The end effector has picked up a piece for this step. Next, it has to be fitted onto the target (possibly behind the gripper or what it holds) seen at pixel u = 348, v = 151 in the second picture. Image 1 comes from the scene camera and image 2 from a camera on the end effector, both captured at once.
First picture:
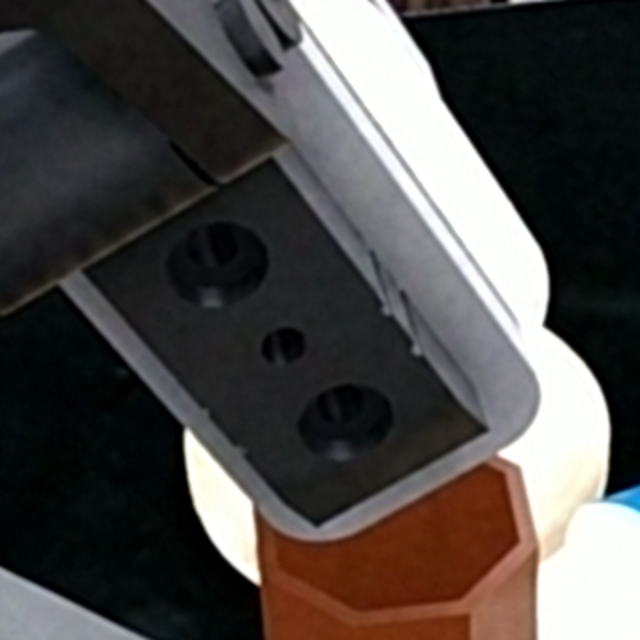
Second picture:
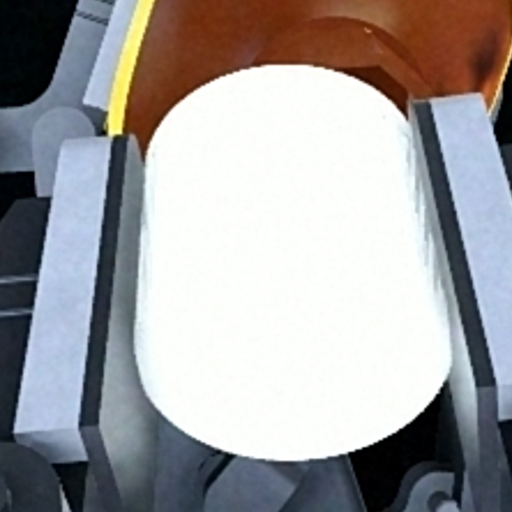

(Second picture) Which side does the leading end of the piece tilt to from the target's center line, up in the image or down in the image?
Up
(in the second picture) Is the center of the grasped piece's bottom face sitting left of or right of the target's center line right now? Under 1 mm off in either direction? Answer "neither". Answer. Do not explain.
Left
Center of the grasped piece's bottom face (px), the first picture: [380, 350]
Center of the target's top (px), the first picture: [393, 519]
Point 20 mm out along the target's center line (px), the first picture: [384, 323]
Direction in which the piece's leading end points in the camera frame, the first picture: [0.45, 0.54, 0.71]
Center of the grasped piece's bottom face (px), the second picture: [282, 176]
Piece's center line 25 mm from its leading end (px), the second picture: [295, 361]
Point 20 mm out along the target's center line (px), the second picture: [365, 197]
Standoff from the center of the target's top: 10.7 mm
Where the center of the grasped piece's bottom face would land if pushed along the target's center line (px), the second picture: [279, 152]
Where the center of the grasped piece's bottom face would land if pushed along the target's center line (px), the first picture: [385, 451]
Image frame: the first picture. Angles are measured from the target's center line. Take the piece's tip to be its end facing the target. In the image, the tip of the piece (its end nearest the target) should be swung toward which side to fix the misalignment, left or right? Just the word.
left
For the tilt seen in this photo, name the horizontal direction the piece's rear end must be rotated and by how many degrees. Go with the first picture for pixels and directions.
Right, 27°
